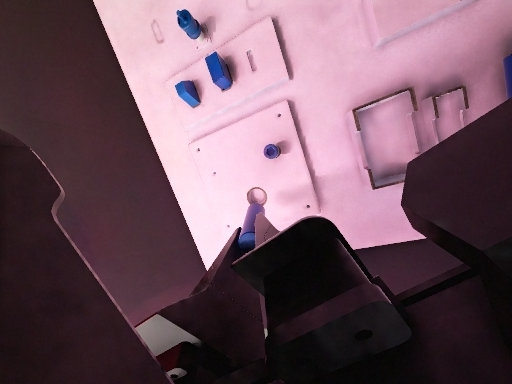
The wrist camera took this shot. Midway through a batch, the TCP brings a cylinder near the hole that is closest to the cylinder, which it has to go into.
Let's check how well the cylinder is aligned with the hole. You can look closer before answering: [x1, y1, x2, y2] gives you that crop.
[200, 160, 300, 260]
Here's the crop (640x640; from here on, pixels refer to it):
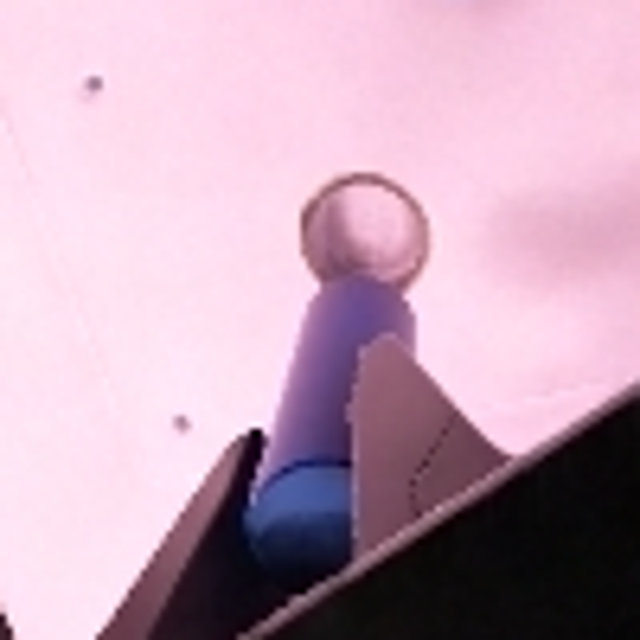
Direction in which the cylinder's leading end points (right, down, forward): [0.06, -0.28, 0.96]

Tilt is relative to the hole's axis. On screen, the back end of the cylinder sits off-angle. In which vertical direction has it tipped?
Down
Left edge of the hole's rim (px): x=309, y=235

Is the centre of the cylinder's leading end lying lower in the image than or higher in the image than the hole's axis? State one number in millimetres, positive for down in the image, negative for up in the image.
3.5
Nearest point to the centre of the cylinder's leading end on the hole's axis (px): x=305, y=298
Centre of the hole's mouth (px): x=364, y=239
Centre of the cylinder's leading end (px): x=359, y=328
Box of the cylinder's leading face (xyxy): [301, 274, 417, 381]
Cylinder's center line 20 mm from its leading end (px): x=349, y=395

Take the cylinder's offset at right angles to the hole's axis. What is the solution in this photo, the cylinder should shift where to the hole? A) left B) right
A

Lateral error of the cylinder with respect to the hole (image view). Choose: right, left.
Right

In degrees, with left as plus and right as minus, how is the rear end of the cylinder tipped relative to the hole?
-12°
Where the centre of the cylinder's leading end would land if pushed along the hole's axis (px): x=410, y=263

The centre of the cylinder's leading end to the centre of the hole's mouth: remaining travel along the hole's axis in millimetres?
Unclear at this size: roughly 18 to 37 mm. A closer look would settle it.
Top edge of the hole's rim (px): x=365, y=183
